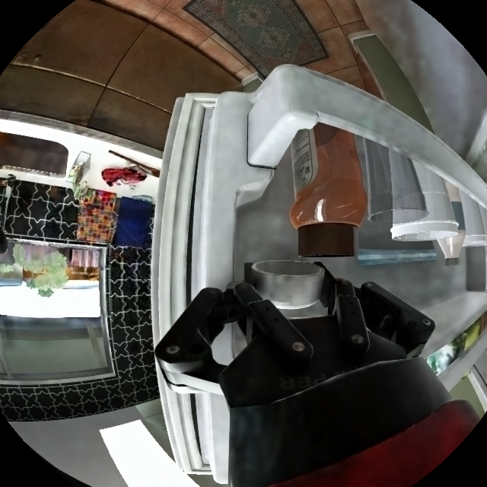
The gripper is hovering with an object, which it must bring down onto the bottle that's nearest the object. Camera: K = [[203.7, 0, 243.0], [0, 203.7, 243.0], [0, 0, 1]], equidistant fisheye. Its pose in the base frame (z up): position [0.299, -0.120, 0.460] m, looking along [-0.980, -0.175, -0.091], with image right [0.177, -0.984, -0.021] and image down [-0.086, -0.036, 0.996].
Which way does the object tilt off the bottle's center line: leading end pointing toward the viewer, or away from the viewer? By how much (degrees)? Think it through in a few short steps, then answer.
If it were straight, the object would be seen about 91° from end-on
It's seen about 102° from end-on
Its tail end leans 102 - 91 = 11° away from the viewer, so its leading end points toward the viewer
Answer: Toward, 11°
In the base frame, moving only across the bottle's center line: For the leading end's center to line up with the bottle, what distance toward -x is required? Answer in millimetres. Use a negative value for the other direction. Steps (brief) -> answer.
Move to the right ≈ 30.2 mm, along [0.48, -0.88, 0.00]
Move away from the viewer ≈ 8.9 mm, along [-0.88, -0.48, 0.00]
x: 30.2 × 0.48 + 8.9 × -0.88 = 6.7 mm
Answer: -6.7
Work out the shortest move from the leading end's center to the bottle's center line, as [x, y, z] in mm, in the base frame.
[6.6, -30.8, 0.0]
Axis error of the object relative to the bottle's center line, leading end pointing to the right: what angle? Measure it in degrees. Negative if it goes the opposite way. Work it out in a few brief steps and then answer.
Leading end at (288,266)
20 mm back along its center line: (286,292)
If it were straight, that would be at (287,293)
The difference has a component of 1.6 px to the left
At about 1.32 px/mm, that's 1.6 / 1.32 = 1.2 mm
Its tail end leans asin(1.2 / 20) = 3° that way, so its leading end points to the right
Answer: 3
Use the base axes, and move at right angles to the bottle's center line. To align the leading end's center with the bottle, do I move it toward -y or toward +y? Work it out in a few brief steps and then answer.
Move to the right ≈ 30.2 mm, along [0.48, -0.88, 0.00]
Move away from the viewer ≈ 8.9 mm, along [-0.88, -0.48, 0.00]
y: 30.2 × -0.88 + 8.9 × -0.48 = -30.8 mm
Answer: -y
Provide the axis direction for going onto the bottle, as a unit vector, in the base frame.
[0.00, 0.00, -1.00]
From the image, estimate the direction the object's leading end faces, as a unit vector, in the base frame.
[0.19, 0.04, -0.98]
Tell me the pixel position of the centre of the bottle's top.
(328,256)
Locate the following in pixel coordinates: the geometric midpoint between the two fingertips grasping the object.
(282,270)
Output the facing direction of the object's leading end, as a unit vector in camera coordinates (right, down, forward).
[0.02, -0.99, -0.10]
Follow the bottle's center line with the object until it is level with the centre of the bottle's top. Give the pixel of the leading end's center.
(288,256)
